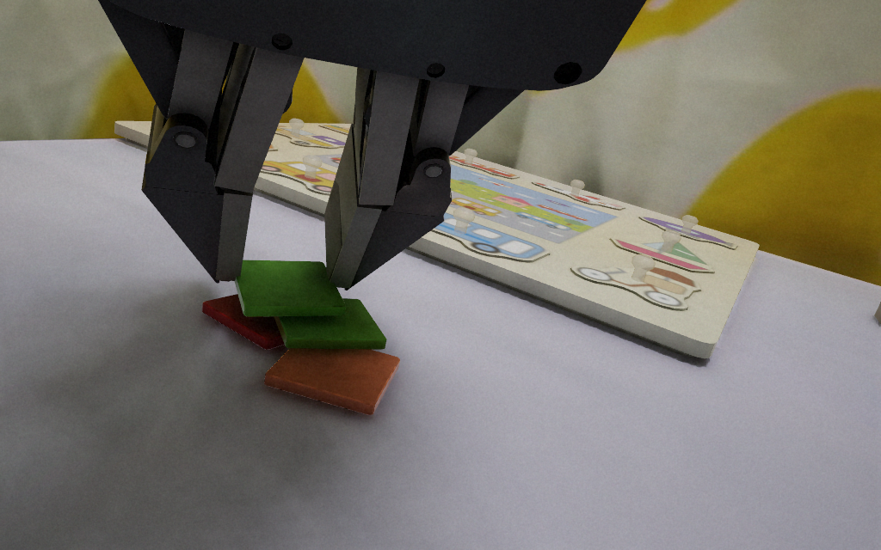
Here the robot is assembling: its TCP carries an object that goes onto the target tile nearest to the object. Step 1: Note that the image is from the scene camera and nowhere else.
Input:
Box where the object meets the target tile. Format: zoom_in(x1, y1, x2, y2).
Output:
zoom_in(90, 120, 470, 500)
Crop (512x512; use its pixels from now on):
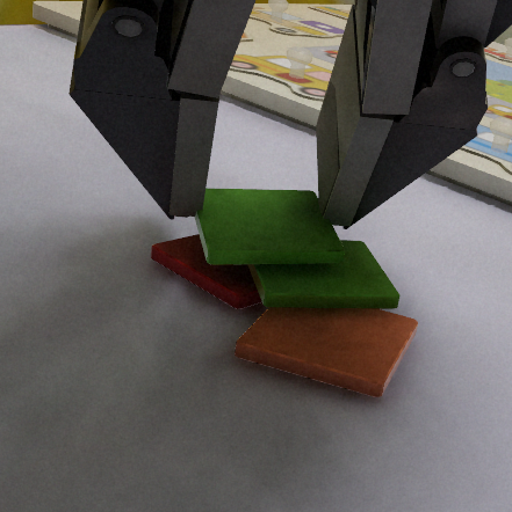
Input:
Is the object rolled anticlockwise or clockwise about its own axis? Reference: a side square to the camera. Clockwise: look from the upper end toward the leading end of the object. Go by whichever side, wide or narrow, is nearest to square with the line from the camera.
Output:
anticlockwise
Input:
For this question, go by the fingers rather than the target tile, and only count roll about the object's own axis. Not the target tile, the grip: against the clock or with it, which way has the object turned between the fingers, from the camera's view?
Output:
against
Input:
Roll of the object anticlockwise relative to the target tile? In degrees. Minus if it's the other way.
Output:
1
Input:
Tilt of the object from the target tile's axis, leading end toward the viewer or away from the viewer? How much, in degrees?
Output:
6° away
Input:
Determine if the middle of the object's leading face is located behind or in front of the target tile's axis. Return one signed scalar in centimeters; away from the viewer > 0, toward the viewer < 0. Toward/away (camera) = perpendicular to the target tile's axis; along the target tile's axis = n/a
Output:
0.63
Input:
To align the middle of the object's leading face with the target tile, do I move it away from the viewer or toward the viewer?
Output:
toward
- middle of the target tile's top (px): [319, 264]
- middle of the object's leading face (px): [264, 231]
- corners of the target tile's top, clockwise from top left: [241, 234], [364, 240], [402, 296], [265, 294]
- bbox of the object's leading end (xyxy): [189, 200, 344, 265]
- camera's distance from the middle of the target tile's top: 17.6 cm
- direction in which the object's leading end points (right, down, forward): [-0.21, 0.88, 0.42]
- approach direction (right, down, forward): [-0.21, 0.92, 0.32]
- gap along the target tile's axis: 0.26 cm
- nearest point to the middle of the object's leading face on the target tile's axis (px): [321, 252]
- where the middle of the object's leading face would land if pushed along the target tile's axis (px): [262, 243]
